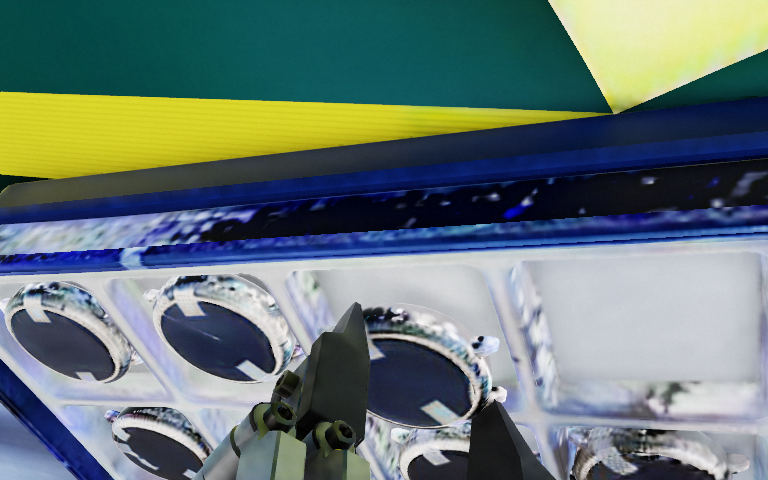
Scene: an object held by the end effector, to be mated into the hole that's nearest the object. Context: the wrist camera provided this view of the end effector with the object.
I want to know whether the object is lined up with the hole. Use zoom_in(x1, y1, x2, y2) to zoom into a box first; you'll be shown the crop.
zoom_in(160, 90, 550, 480)
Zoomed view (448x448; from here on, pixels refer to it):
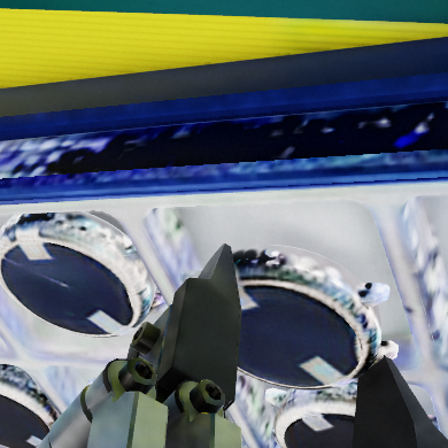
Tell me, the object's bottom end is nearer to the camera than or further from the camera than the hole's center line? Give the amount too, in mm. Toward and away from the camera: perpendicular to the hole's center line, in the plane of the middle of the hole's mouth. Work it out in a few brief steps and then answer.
Leading end at x=292, y=299, hole at x=284, y=292
Gap along the axis ≈ 0.8 mm
Pushed straight in, it lands at x=293, y=296
Its miss has a component of 1.0 px further from the camera
Scale that way ≈ 2.47 px/mm
Offset = 1.0 / 2.47 = 0.4 mm
Answer: 0.4 mm further
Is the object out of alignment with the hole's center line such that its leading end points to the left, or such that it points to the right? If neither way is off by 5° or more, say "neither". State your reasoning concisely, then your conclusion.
Leading end at x=292, y=299
10 mm back along its center line: x=283, y=332
If it were straight, that would be at x=282, y=332
The difference has a component of 0.7 px to the right
At about 4.27 px/mm, that's 0.7 / 4.27 = 0.2 mm
Its back end leans asin(0.2 / 10) = 1° that way, so its leading end points to the left
Answer: neither
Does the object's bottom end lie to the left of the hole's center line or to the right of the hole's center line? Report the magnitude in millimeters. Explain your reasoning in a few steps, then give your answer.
Leading end at x=292, y=299, hole at x=284, y=292
Gap along the axis ≈ 0.8 mm
Pushed straight in, it lands at x=293, y=296
Its miss has a component of 10.1 px to the right
Scale that way ≈ 4.12 px/mm
Offset = 10.1 / 4.12 = 2.5 mm
Answer: 2.5 mm right
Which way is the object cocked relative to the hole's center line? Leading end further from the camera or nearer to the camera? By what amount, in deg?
1° further
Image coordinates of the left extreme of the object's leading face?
x=210, y=274
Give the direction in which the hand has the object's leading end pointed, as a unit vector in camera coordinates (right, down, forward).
[0.25, -0.67, 0.70]
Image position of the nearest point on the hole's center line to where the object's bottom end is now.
x=283, y=295
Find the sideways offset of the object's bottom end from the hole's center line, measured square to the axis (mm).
2.5
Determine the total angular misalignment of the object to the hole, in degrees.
1
